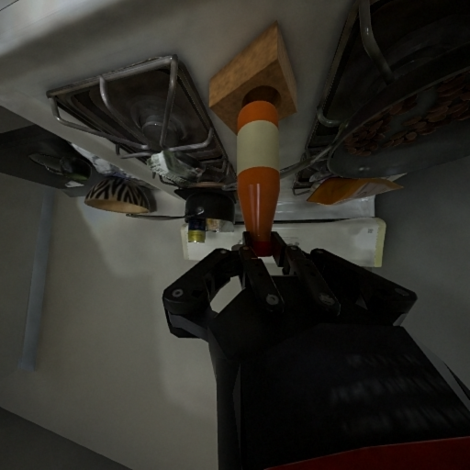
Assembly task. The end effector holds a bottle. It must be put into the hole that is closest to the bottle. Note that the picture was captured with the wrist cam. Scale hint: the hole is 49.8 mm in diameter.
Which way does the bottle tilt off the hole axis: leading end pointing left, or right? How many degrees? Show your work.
Leading end at (257, 117)
50 mm back along its center line: (257, 157)
If it were straight, that would be at (257, 157)
The difference has a component of 0.6 px right
At about 0.86 px/mm, that's 0.6 / 0.86 = 0.7 mm
Its back end leans asin(0.7 / 50) = 1° that way, so its leading end points left
So: 1 degree left

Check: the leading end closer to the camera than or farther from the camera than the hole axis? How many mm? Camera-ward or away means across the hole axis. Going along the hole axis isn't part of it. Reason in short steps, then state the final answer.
Leading end at (257, 117), hole at (261, 106)
Gap along the axis ≈ 23.7 mm
Pushed straight in, it lands at (257, 99)
Its miss has a component of 7.0 px closer to the camera
Scale that way ≈ 0.75 px/mm
Offset = 7.0 / 0.75 = 9.3 mm
So: 9.3 mm closer

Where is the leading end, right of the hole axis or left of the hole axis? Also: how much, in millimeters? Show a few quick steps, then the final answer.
Leading end at (257, 117), hole at (261, 106)
Gap along the axis ≈ 23.7 mm
Pushed straight in, it lands at (257, 99)
Its miss has a component of 3.7 px left
Scale that way ≈ 0.82 px/mm
Offset = 3.7 / 0.82 = 4.5 mm
So: 4.5 mm left

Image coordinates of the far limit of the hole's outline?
(260, 122)

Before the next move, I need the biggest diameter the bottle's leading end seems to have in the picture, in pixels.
40

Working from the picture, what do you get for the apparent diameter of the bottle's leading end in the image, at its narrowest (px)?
32

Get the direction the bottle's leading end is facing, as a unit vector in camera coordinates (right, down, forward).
[0.00, -1.00, 0.10]
